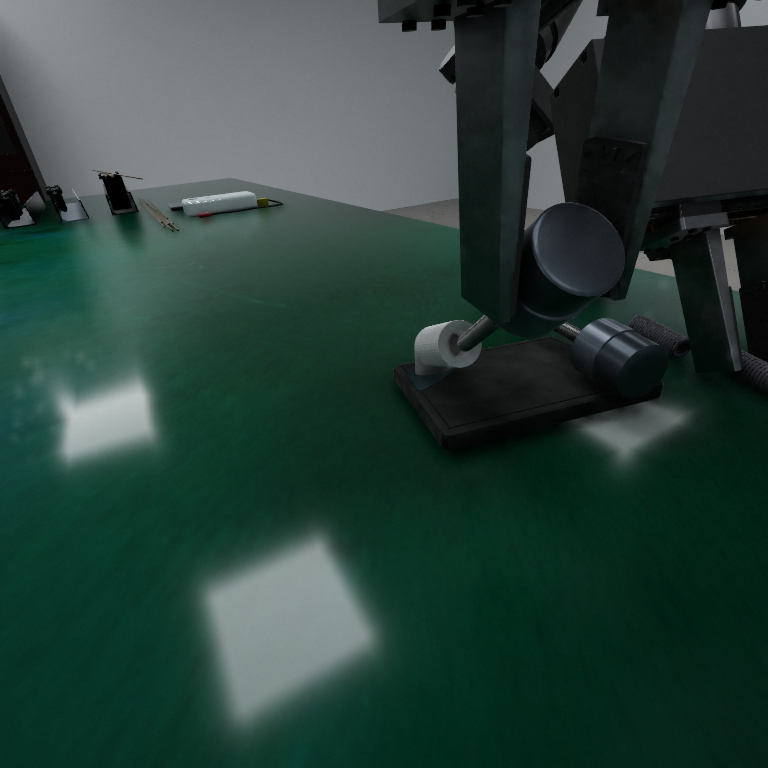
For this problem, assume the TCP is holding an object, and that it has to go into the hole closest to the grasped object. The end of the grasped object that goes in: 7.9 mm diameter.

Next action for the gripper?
Tilt the object's rear end 15° down in the image, pivoting on its leading end. Then guide it straight in.
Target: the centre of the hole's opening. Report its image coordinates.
(460, 344)
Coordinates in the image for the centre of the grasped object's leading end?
(465, 343)
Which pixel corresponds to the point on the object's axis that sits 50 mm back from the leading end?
(512, 304)
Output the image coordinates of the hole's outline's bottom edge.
(461, 357)
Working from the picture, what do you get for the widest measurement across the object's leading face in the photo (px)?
17 px
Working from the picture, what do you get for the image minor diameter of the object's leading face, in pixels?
15 px
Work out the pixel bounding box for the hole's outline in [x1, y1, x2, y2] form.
[447, 330, 472, 357]
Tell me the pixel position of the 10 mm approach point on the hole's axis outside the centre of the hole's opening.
(468, 343)
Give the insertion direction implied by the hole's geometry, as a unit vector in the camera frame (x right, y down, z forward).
[-0.24, -0.05, 0.97]
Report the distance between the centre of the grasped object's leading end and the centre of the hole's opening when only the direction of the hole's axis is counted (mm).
6.1 mm
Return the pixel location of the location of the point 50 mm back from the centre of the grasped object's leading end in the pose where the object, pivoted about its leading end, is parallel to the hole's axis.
(520, 338)
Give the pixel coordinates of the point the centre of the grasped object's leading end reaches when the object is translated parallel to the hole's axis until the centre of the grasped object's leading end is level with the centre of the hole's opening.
(460, 344)
